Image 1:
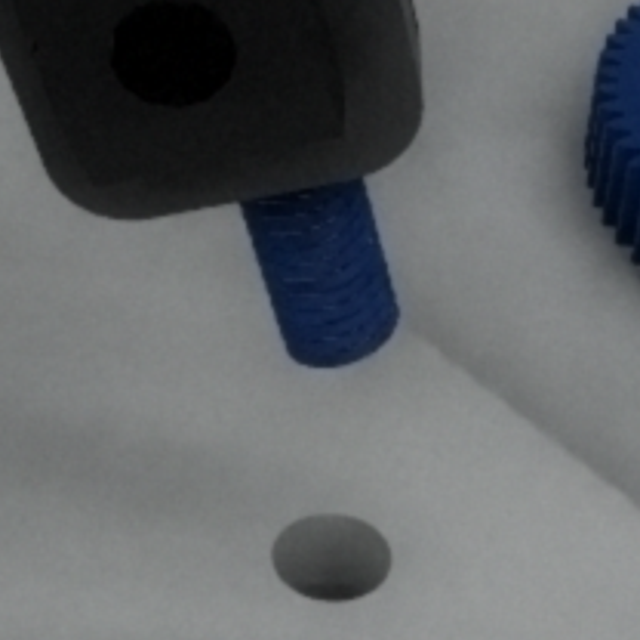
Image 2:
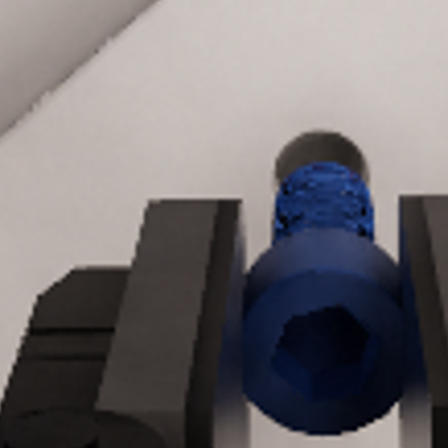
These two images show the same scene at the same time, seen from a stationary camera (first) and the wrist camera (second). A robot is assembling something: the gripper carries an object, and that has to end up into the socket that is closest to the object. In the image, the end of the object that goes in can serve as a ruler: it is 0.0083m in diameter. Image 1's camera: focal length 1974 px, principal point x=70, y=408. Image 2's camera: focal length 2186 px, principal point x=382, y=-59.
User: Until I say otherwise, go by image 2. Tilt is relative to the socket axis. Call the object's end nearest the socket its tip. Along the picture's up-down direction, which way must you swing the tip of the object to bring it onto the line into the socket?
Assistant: Downward
